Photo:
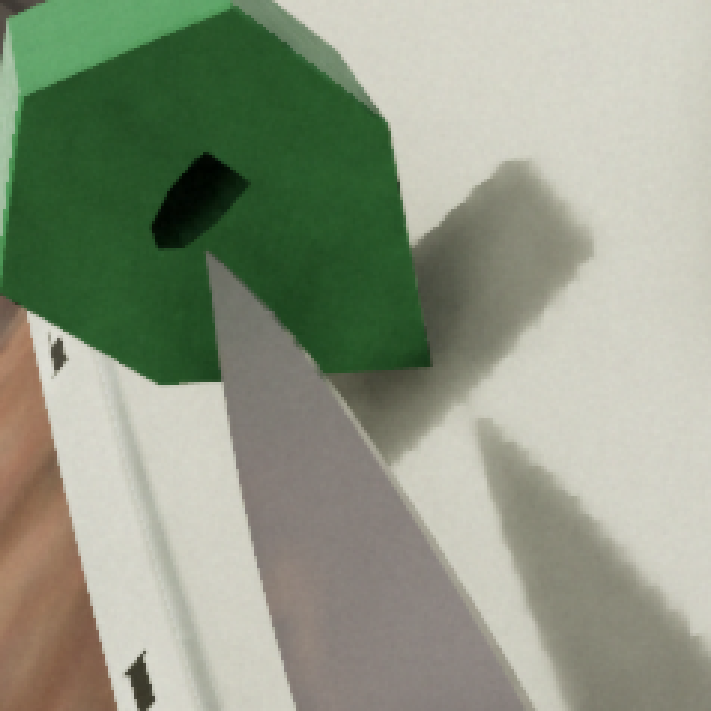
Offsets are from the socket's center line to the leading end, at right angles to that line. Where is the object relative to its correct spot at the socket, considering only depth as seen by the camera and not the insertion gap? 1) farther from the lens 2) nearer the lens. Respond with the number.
1
